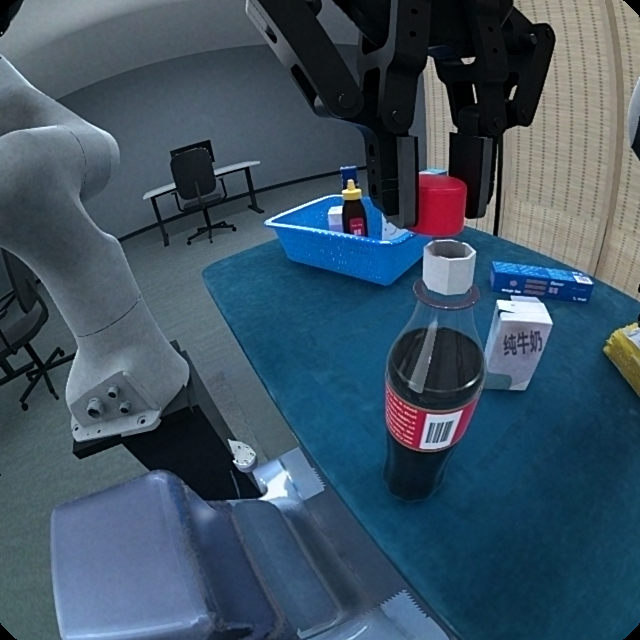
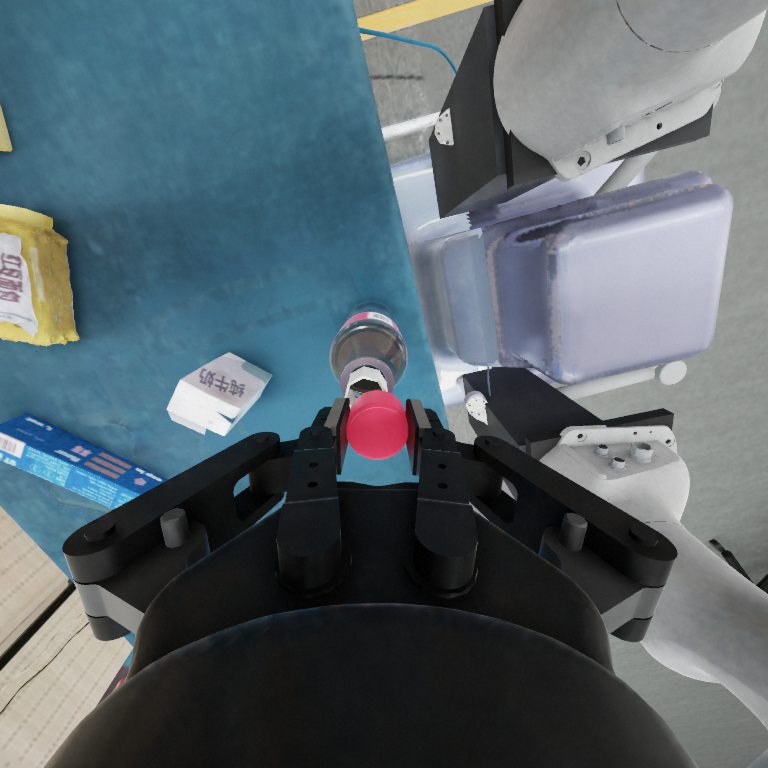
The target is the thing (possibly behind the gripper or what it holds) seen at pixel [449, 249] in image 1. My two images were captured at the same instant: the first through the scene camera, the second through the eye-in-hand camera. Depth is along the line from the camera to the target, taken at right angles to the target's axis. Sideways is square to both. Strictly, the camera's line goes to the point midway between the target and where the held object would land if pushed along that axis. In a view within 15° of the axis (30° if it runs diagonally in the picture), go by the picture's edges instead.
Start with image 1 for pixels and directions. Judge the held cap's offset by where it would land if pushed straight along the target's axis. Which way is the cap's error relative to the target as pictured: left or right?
Left

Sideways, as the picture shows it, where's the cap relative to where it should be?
Too far left

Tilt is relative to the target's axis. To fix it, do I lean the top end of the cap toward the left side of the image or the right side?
Left side

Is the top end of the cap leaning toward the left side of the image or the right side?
Right side

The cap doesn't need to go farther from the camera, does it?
No, it doesn't.

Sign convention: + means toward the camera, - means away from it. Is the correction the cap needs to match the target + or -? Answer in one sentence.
The correction is +.

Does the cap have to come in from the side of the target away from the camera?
Yes

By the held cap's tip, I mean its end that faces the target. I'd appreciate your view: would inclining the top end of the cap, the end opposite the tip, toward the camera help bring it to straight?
No

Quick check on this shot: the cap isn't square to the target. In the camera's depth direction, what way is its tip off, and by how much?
Away from the camera, 3°

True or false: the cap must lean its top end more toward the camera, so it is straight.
False
